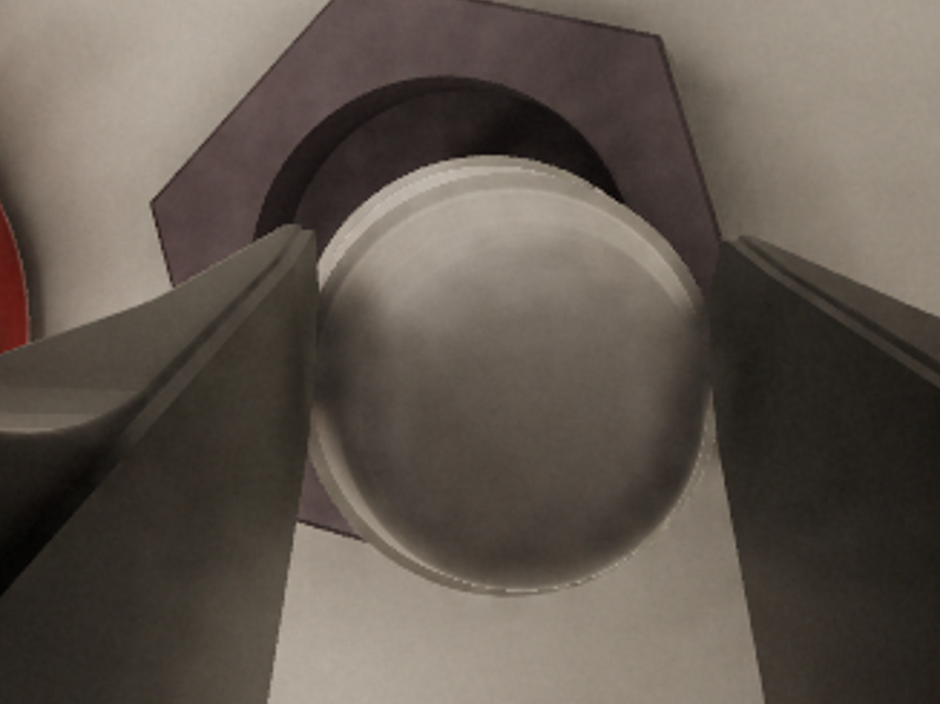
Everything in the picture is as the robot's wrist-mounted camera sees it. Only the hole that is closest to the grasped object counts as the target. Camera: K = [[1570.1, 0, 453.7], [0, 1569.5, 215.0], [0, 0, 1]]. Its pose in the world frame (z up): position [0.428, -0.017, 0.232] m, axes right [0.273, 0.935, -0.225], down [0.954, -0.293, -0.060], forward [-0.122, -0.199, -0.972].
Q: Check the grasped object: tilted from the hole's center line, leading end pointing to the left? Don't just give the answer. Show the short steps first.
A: Leading end at (490, 347)
50 mm back along its center line: (510, 385)
If it were straight, that would be at (375, 359)
The difference has a component of 131.4 px to the right
At about 11.05 px/mm, that's 131.4 / 11.05 = 11.9 mm
Its tail end leans asin(11.9 / 50) = 14° that way, so its leading end points to the left
Final answer: Yes

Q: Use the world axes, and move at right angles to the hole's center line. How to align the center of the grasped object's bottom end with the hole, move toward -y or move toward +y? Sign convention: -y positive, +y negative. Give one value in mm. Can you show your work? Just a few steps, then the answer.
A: Move to the right ≈ -8.7 mm, along [0.28, 0.96, 0.00]
Move toward the bottom of the picture ≈ -9.0 mm, along [0.96, -0.28, 0.00]
y: -8.7 × 0.96 + -9.0 × -0.28 = -5.8 mm
Final answer: 5.8

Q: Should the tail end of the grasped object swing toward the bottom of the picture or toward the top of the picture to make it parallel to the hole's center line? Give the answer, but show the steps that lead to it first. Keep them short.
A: Leading end at (490, 347)
50 mm back along its center line: (510, 385)
If it were straight, that would be at (375, 359)
The difference has a component of 25.3 px toward the bottom of the picture
At about 11.4 px/mm, that's 25.3 / 11.4 = 2.2 mm
Its tail end leans asin(2.2 / 50) = 3° that way, so its leading end points toward the top of the picture
Final answer: Up

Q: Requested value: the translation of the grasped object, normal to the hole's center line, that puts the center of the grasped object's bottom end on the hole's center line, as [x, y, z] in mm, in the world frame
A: [-11.1, -5.8, 0.0]

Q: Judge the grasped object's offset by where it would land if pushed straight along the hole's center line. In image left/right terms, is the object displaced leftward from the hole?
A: No

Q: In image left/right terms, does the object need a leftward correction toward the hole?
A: Yes

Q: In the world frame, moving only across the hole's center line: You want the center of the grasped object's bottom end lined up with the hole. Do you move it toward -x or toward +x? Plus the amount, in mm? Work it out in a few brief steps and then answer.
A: Move to the right ≈ -8.7 mm, along [0.28, 0.96, 0.00]
Move toward the bottom of the picture ≈ -9.0 mm, along [0.96, -0.28, 0.00]
x: -8.7 × 0.28 + -9.0 × 0.96 = -11.1 mm
Final answer: -x, 11.1 mm

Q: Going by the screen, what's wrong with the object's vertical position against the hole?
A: It's low

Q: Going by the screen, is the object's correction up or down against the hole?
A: The correction is up on the screen.

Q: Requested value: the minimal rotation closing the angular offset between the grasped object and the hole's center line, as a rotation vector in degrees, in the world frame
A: [12, -6, 0]
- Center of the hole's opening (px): (438, 273)
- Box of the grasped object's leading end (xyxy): [300, 158, 678, 536]
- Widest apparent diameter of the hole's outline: 399 px
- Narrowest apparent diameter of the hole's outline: 385 px
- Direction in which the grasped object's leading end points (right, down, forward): [-0.01, 0.02, 1.00]
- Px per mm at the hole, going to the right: 7.7

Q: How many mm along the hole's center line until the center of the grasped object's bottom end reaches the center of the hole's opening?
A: Hard to tell from nearly end-on: roughly 0 to 12 mm. A side view would settle it.
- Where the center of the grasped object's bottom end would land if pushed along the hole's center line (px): (505, 345)
